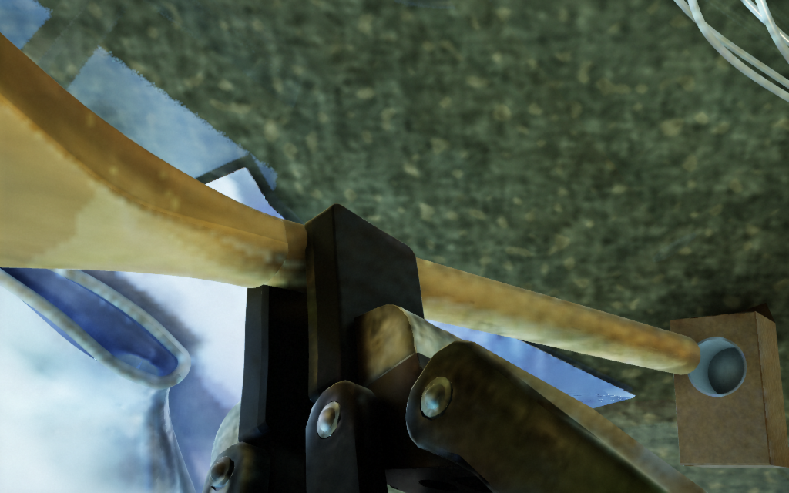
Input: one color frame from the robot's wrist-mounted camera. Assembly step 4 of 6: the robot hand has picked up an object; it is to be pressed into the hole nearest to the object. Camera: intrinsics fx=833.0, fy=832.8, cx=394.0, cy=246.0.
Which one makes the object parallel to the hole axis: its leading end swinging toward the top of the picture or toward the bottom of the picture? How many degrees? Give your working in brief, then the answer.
Leading end at (682, 355)
50 mm back along its center line: (616, 336)
If it were straight, that would be at (622, 332)
The difference has a component of 5.8 px toward the bottom of the picture
At about 3.44 px/mm, that's 5.8 / 3.44 = 1.7 mm
Its back end leans asin(1.7 / 50) = 2° that way, so its leading end points toward the top of the picture
Final answer: Down, 2 degrees

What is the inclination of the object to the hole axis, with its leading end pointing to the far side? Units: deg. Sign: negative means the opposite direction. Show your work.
If it were straight, the object would be seen about 21° from end-on
It's seen about 22° from end-on
Its back end leans 22 - 21 = 1° to the far side, so its leading end points to the near side
Final answer: -1

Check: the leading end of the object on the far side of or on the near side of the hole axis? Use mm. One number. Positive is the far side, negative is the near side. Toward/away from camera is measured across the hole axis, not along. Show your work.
Leading end at (682, 355), hole at (715, 366)
Gap along the axis ≈ 11.2 mm
Pushed straight in, it lands at (694, 359)
Its miss has a component of 22.6 px to the far side
Scale that way ≈ 2.96 px/mm
Offset = 22.6 / 2.96 = 7.6 mm
Final answer: 7.6

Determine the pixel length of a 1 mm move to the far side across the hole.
3.0

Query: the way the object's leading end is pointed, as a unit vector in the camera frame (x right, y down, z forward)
[0.64, 0.21, 0.74]

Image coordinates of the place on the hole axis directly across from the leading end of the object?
(704, 362)
